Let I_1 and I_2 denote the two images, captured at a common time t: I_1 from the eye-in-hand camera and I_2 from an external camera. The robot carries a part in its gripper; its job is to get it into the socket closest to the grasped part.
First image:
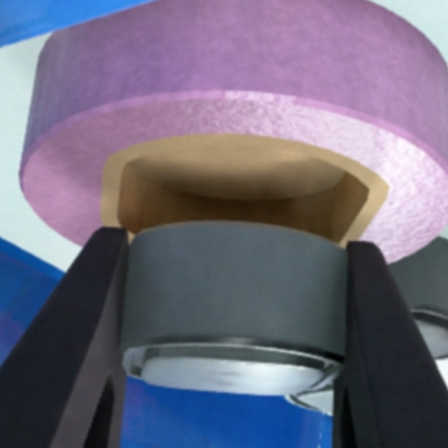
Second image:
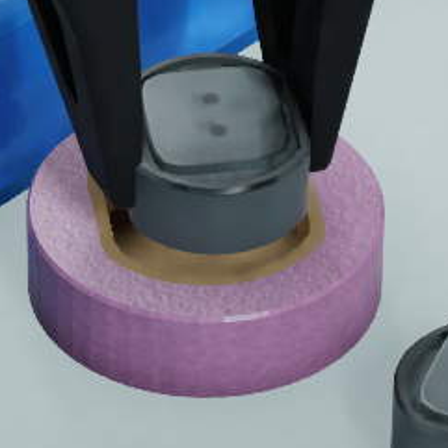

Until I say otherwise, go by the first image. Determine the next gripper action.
Swing the part's back end 5° toward the viewer, pivoting on its leading end. Shift the part 3 mm toward the viewer. Then push it straight in.
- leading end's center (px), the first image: x=236, y=256
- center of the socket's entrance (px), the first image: x=238, y=208
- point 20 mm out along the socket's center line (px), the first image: x=228, y=383
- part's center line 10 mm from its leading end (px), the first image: x=231, y=344
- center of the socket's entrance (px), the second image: x=205, y=203
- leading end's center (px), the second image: x=211, y=188
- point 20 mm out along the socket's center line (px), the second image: x=206, y=88
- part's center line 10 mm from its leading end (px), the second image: x=213, y=135
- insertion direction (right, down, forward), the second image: [0.02, 0.79, 0.61]
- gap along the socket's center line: 5 mm
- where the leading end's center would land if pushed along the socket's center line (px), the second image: x=211, y=215
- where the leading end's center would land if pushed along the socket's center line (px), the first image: x=238, y=218

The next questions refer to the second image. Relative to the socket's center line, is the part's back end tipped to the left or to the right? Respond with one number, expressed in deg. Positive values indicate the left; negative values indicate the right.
-1

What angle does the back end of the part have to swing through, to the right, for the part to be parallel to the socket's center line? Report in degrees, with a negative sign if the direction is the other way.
-1

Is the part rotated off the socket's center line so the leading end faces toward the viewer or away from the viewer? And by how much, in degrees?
5° away

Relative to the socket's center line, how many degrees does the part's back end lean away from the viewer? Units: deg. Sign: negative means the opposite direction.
-5
